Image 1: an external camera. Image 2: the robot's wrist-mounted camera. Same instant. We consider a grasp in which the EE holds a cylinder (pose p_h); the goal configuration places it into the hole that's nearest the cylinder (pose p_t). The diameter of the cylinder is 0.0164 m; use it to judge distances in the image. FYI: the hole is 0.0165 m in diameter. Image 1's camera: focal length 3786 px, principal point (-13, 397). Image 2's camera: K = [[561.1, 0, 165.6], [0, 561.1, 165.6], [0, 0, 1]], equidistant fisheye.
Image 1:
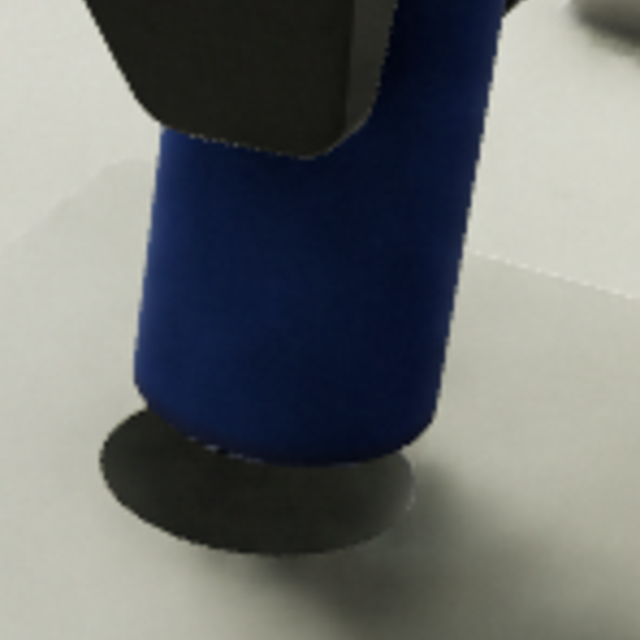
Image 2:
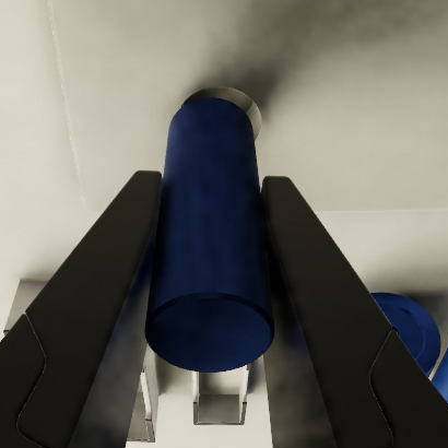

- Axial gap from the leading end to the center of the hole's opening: 4.2 mm
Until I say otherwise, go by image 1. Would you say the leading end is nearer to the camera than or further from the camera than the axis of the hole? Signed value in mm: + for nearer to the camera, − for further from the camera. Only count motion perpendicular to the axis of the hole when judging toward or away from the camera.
-1.4
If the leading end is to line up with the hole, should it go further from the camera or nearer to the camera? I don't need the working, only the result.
Nearer
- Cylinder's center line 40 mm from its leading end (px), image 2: (210, 286)
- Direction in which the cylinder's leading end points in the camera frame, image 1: [-0.08, 0.85, 0.51]
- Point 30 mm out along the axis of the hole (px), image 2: (221, 226)
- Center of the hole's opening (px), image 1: (257, 469)
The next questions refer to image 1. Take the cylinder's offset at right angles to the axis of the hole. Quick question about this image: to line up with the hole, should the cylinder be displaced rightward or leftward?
It should be displaced leftward.
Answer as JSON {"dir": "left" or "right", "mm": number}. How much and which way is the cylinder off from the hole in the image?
{"dir": "right", "mm": 1.0}
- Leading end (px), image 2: (210, 133)
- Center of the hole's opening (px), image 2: (219, 124)
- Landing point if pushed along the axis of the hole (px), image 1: (276, 458)
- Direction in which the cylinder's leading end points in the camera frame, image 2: [0.07, -0.57, 0.82]
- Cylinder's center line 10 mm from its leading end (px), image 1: (307, 228)
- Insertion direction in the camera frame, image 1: [-0.05, 0.86, 0.50]
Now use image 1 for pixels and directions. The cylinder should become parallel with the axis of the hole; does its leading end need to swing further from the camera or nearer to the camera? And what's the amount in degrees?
Nearer, 1°
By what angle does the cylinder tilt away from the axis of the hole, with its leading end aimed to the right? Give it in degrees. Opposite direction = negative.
-2
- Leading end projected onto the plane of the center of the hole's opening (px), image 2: (210, 122)
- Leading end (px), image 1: (283, 391)
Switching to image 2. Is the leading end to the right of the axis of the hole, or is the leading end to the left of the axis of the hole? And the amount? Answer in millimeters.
Left, 1.7 mm
